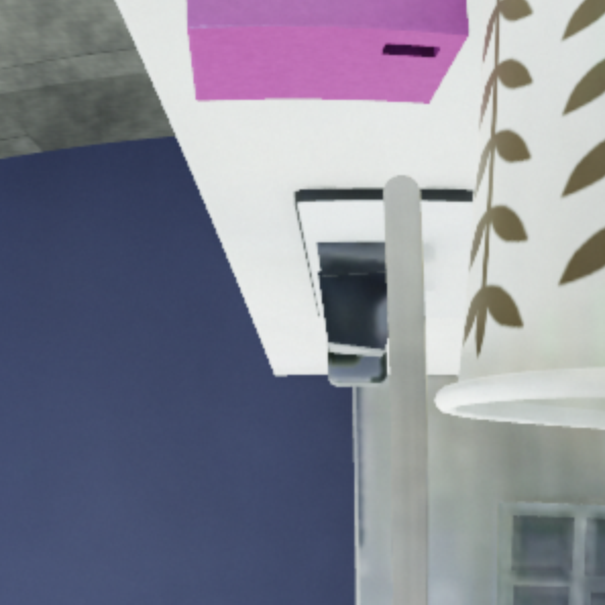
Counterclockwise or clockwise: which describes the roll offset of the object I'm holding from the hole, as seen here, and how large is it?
Counterclockwise, 26°.
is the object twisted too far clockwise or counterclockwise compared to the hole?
counterclockwise
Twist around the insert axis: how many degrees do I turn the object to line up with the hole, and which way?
26°, clockwise
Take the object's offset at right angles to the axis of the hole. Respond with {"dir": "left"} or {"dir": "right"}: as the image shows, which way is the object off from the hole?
{"dir": "left"}
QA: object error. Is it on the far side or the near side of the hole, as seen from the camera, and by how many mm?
Far side, 2 mm
